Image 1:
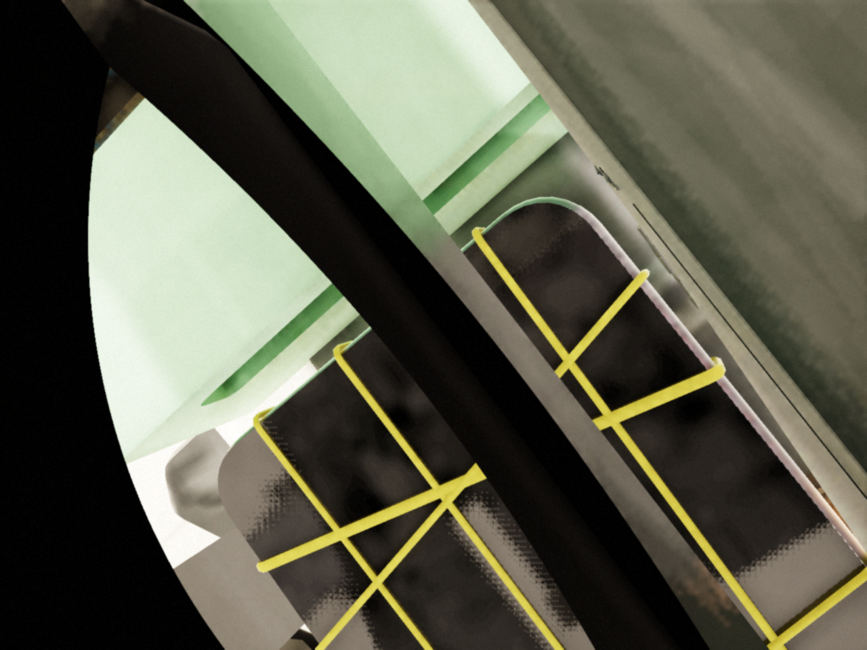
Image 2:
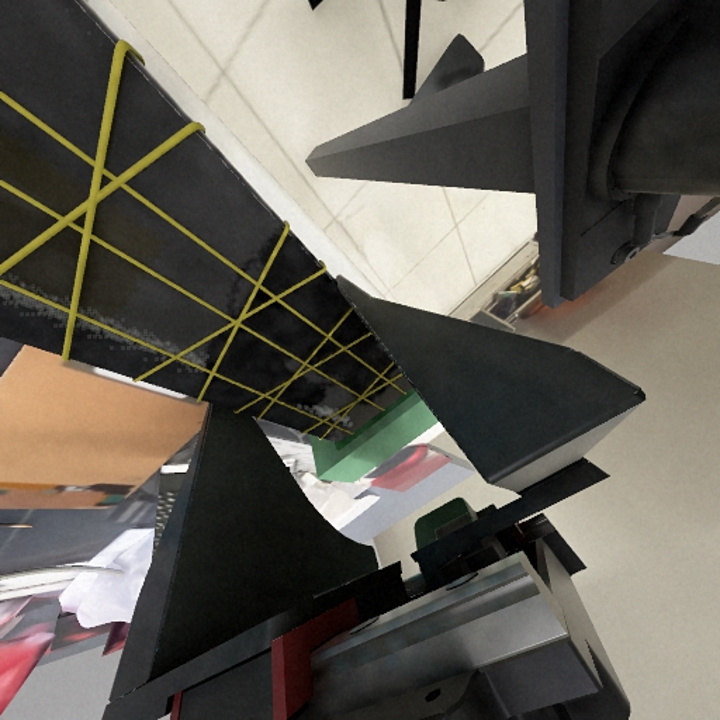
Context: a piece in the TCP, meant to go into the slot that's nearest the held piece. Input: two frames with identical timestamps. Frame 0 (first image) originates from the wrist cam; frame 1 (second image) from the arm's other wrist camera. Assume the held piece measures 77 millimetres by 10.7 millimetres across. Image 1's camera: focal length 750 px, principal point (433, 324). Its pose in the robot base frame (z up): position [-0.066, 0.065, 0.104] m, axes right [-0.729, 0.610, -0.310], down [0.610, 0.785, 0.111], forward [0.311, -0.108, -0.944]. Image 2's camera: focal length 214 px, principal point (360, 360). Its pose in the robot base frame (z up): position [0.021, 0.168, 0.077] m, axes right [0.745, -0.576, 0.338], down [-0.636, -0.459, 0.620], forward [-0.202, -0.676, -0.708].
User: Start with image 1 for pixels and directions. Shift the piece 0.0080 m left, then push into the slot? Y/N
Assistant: No. That move goes the wrong way. Move the piece 0.0080 m right. Then push it straight in.
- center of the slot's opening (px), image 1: (373, 258)
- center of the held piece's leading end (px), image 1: (361, 328)
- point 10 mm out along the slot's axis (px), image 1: (412, 308)
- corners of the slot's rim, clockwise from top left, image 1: (193, 409), (563, 71), (574, 87), (233, 395)
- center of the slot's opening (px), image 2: (373, 415)
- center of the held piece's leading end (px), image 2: (377, 409)
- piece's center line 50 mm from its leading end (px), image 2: (329, 379)
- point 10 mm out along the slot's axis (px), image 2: (366, 411)
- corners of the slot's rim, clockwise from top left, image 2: (333, 438), (412, 377), (420, 388), (337, 452)
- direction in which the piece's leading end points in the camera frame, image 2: [0.57, 0.46, 0.68]
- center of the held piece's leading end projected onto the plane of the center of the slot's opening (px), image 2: (383, 412)
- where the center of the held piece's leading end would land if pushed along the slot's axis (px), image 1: (332, 289)
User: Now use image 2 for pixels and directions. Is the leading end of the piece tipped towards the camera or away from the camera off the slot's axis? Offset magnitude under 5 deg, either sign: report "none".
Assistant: none
